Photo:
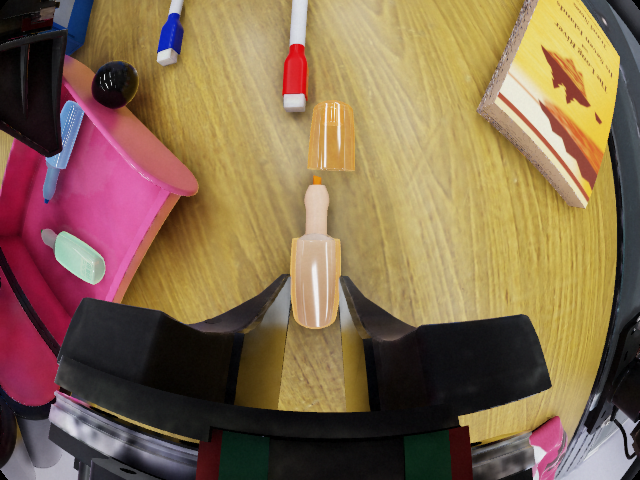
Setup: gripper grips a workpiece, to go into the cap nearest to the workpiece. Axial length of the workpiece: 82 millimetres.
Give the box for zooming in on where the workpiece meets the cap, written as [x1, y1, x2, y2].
[270, 140, 380, 250]
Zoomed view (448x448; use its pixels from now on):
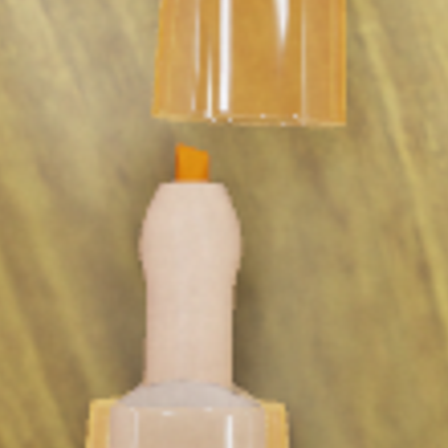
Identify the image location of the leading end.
[192, 144]
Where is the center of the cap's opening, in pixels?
[248, 120]
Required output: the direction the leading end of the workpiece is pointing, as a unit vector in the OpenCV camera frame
[0.02, -1.00, -0.09]
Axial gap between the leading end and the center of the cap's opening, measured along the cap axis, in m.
0.0034 m
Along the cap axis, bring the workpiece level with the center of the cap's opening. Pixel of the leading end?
[193, 117]
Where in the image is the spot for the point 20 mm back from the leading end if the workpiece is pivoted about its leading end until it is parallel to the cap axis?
[186, 297]
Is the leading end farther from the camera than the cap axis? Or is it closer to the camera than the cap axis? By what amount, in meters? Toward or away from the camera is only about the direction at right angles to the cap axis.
Unclear from this view: probably between 0.0160 m closer and 0.0120 m farther. A closer look or another angle would help.
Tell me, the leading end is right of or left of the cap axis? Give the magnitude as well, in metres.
0.0071 m left
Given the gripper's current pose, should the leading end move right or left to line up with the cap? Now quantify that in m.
0.0071 m right
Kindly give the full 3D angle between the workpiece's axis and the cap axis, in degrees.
6
